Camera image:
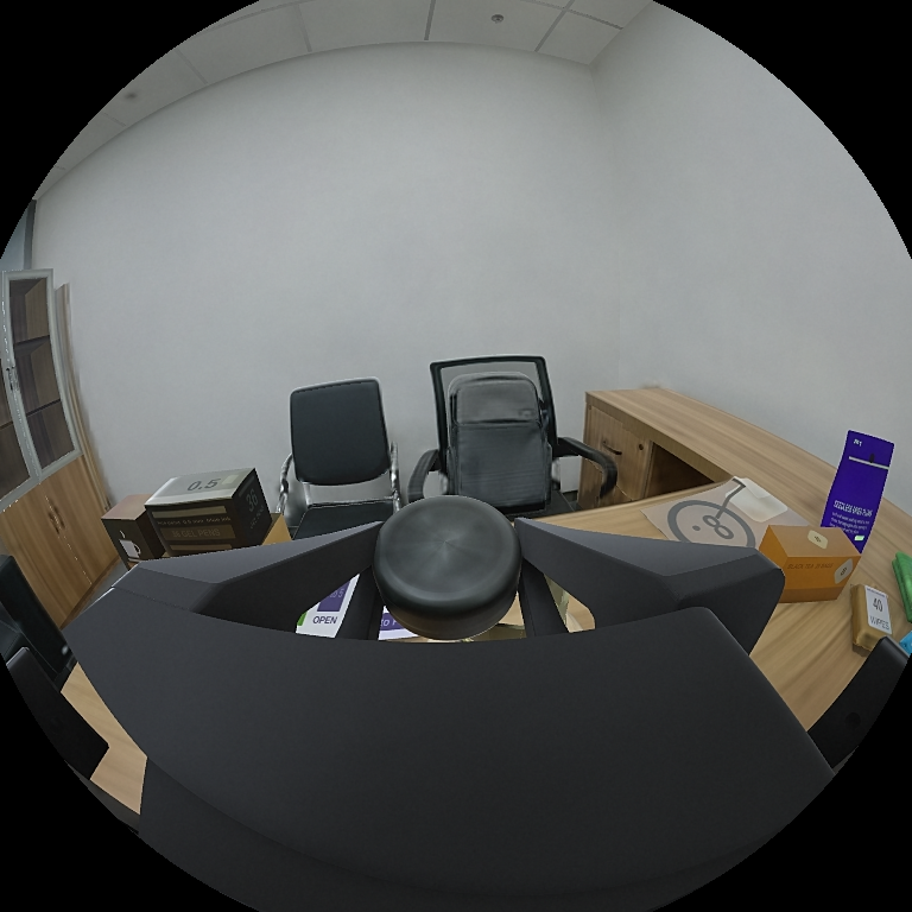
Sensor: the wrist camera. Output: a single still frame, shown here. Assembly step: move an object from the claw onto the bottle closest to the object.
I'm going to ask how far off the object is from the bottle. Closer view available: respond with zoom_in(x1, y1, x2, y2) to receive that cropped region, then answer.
zoom_in(250, 390, 600, 740)
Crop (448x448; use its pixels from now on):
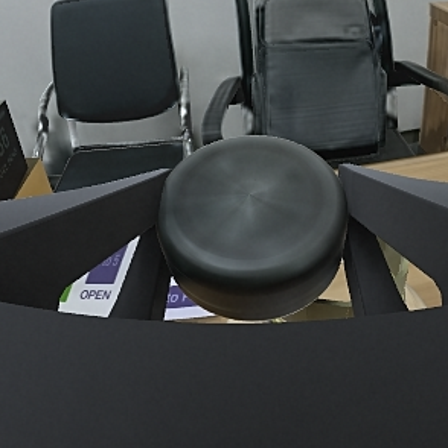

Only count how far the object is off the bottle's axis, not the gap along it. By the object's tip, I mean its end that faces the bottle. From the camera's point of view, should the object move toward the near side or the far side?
Toward the far side.

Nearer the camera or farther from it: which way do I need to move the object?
Farther from it.

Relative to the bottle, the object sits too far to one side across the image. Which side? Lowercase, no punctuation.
left

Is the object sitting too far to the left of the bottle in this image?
Yes

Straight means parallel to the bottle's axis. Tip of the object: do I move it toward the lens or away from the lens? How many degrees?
Toward the lens, 13°

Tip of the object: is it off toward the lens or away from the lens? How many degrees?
Away from the lens, 13°

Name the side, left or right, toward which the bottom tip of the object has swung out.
left
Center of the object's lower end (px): [254, 242]
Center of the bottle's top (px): [338, 250]
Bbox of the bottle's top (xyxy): [267, 206, 409, 306]
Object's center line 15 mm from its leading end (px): [250, 203]
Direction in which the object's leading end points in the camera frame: [0.04, 0.81, 0.59]
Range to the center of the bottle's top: 11.2 cm
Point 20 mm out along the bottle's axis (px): [341, 187]
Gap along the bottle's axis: 6.3 mm
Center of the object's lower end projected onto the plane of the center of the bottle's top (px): [256, 260]
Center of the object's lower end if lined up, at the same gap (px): [339, 232]
